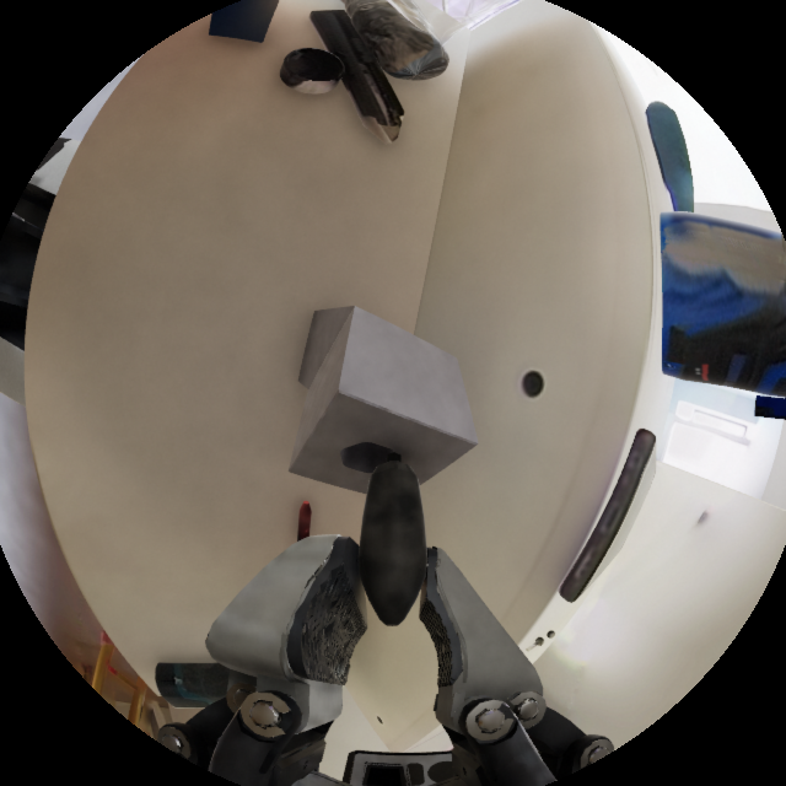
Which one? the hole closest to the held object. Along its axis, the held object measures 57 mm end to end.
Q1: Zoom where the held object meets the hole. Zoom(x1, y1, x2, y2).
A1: zoom(220, 390, 510, 680)
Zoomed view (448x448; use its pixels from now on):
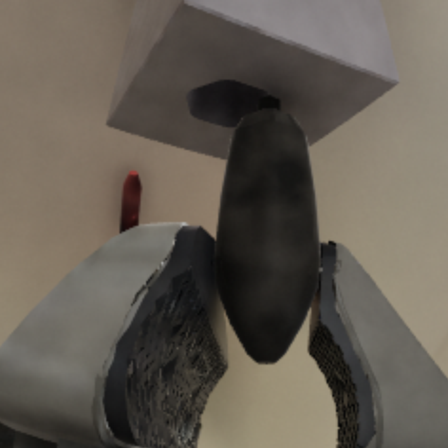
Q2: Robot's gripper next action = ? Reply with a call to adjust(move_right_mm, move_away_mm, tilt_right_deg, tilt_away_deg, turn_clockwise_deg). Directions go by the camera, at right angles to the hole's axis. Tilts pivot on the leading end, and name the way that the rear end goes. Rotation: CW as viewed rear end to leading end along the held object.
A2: adjust(-9.2, 2.7, 2, 10, 0)
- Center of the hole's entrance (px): (229, 105)
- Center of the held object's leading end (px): (269, 103)
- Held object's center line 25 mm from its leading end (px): (268, 198)
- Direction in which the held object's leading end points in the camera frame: [0.01, -0.57, 0.82]
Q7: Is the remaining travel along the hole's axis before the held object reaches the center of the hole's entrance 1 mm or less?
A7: Yes
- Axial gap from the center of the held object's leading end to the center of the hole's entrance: 0.9 mm
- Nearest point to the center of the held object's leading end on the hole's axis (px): (229, 109)
